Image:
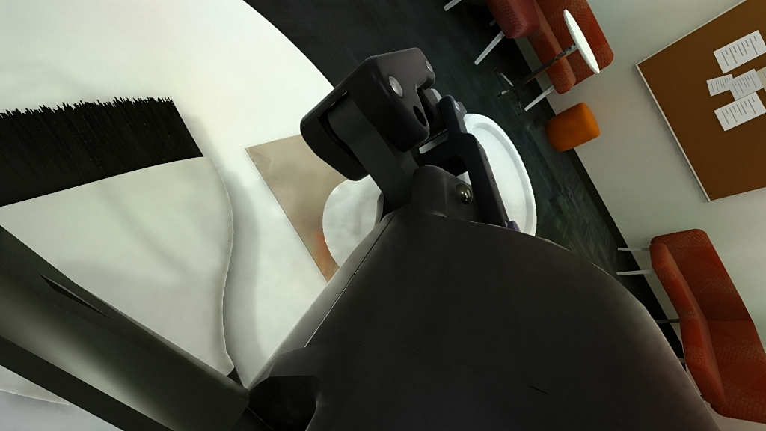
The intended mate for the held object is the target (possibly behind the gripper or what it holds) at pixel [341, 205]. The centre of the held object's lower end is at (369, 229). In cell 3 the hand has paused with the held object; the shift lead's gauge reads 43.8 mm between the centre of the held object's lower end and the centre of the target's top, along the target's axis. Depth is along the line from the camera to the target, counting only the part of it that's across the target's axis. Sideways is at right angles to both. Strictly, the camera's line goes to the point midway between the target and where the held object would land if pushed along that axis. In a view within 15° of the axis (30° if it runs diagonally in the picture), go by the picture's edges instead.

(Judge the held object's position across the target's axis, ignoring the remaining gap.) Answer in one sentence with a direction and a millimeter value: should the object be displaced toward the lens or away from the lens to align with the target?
It should be displaced 19 mm away from the lens.

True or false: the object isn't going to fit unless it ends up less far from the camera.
False
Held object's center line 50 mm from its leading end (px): (410, 214)
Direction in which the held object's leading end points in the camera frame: [-0.63, 0.26, 0.73]
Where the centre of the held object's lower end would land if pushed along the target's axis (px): (344, 241)
